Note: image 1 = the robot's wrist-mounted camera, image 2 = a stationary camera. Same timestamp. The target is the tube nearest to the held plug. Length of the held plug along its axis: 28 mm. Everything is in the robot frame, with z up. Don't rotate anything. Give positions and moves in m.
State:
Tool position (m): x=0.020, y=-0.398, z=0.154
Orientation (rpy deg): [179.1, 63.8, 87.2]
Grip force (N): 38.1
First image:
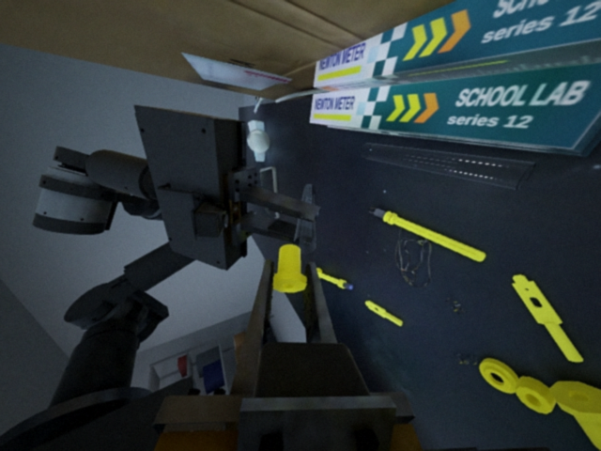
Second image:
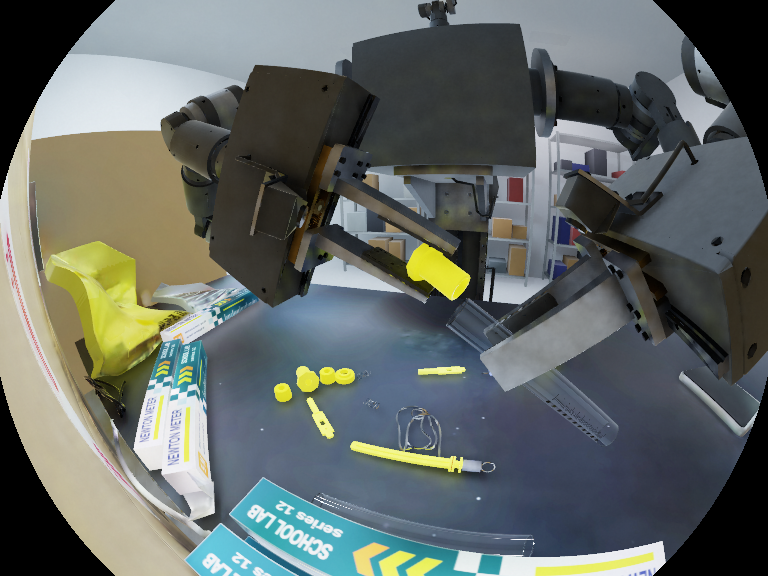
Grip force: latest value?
38.1 N
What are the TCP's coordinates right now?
x=0.020, y=-0.398, z=0.154
